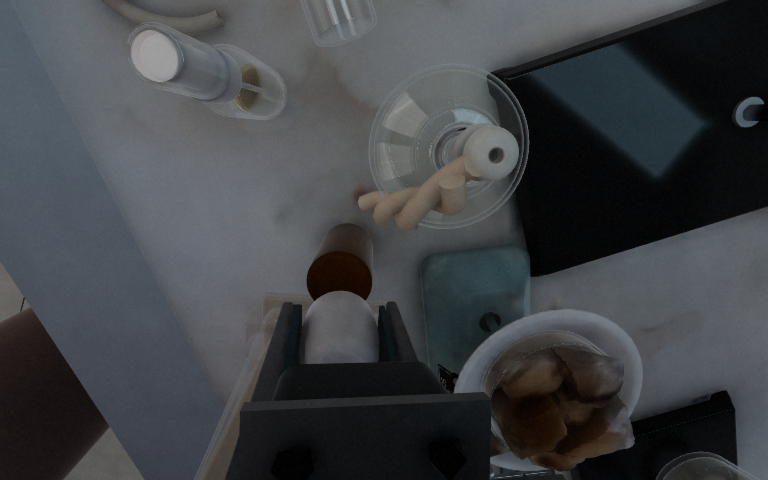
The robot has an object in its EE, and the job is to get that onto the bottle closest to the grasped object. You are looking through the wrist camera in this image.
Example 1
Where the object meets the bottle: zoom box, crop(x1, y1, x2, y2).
crop(210, 180, 460, 430)
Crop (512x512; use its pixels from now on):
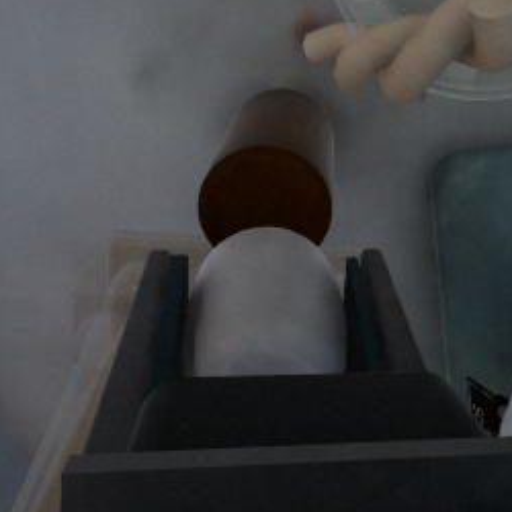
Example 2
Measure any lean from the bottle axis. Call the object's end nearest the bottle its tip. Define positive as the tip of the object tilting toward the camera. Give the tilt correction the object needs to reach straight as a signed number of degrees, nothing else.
10
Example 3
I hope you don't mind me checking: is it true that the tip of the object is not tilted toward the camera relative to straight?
Yes
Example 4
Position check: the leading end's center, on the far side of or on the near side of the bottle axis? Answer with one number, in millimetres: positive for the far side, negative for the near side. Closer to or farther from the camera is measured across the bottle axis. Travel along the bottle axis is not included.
7.8
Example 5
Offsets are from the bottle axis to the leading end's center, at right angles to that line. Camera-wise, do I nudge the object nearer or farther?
nearer
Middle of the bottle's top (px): [265, 214]
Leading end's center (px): [266, 295]
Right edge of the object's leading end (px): [335, 304]
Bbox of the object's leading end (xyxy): [193, 226, 336, 362]
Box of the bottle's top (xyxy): [201, 153, 328, 272]
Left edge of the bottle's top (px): [200, 204]
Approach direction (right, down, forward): [-0.04, -0.29, 0.96]
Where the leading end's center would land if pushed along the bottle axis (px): [273, 246]
